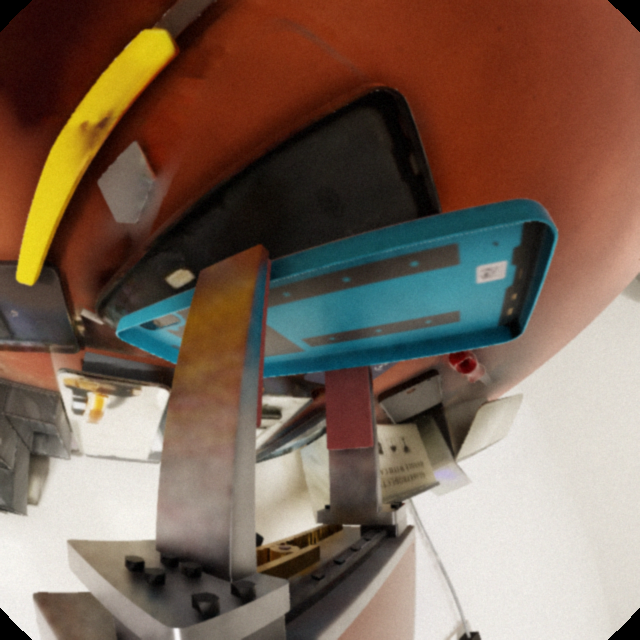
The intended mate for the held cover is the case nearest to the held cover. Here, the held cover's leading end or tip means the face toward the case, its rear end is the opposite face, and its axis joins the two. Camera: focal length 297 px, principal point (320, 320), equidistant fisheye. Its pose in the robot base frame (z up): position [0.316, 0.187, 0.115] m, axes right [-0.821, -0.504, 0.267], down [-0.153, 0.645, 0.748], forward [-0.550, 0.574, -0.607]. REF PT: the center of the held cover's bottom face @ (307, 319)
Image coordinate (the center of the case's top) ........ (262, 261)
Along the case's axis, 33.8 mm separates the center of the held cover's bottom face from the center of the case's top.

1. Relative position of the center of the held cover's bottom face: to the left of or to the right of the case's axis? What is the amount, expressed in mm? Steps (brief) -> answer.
Leading end at (307, 319), case at (262, 261)
Gap along the axis ≈ 33.8 mm
Pushed straight on, it lands at (289, 264)
Its miss has a component of 25.2 px to the right
Scale that way ≈ 2.23 px/mm
Offset = 25.2 / 2.23 = 11.3 mm
So: right, 11.3 mm
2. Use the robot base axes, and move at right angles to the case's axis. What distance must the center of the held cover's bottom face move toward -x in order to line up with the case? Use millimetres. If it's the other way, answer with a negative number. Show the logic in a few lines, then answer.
Move to the right ≈ -11.3 mm, along [-0.80, -0.61, 0.00]
Move further from the camera ≈ -5.9 mm, along [-0.61, 0.80, 0.00]
x: -11.3 × -0.8 + -5.9 × -0.61 = 12.6 mm
So: -12.6
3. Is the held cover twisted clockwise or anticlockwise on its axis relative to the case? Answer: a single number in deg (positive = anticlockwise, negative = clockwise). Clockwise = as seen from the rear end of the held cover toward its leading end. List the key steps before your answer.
Across its leading end, its midline runs from (173, 347) to (529, 275)
Matched to the case, that would run from (176, 348) to (530, 272)
So it's rolled about 1° clockwise
So: -1
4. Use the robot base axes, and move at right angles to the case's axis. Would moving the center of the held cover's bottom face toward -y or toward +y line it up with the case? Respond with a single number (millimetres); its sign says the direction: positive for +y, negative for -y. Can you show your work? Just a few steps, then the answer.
Move to the right ≈ -11.3 mm, along [-0.80, -0.61, 0.00]
Move further from the camera ≈ -5.9 mm, along [-0.61, 0.80, 0.00]
y: -11.3 × -0.61 + -5.9 × 0.8 = 2.2 mm
So: 2.2
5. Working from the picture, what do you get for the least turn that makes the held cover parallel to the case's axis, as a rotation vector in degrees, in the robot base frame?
[20, -7, 0]
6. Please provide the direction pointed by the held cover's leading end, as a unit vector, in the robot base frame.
[-0.13, -0.33, -0.93]
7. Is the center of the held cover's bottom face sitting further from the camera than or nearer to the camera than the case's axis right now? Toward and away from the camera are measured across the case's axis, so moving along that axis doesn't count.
further
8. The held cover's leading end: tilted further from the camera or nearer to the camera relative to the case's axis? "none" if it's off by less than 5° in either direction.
nearer
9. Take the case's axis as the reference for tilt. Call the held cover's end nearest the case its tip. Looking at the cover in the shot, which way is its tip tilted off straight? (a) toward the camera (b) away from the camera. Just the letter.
a
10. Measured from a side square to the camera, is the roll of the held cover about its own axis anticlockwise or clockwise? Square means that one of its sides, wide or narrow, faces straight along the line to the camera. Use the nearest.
anticlockwise
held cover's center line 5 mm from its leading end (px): (306, 331)
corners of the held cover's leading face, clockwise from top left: (115, 317), (546, 189), (515, 322), (220, 368)
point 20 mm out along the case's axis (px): (269, 292)
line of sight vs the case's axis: 39°
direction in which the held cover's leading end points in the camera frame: [0.02, -0.90, 0.45]
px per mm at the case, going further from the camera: 1.8
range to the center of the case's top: 13.3 cm
